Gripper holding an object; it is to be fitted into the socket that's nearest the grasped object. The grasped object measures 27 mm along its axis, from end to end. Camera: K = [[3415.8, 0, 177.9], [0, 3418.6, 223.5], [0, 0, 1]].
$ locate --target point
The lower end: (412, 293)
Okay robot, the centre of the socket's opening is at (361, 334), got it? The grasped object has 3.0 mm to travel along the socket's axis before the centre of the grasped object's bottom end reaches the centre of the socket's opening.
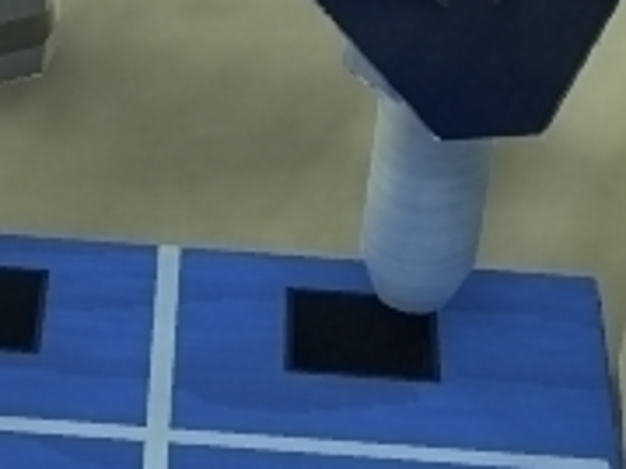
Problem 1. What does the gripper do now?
Swing the object's tail end 4.1° away from the viewer, pivoting on its lower end. Shift the object 2.5 mm to the left. Then guide it straight in.
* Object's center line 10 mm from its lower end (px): (433, 145)
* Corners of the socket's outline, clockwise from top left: (291, 290), (430, 301), (434, 379), (291, 369)
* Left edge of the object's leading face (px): (365, 287)
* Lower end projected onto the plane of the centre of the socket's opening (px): (406, 339)
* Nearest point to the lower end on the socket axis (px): (367, 288)
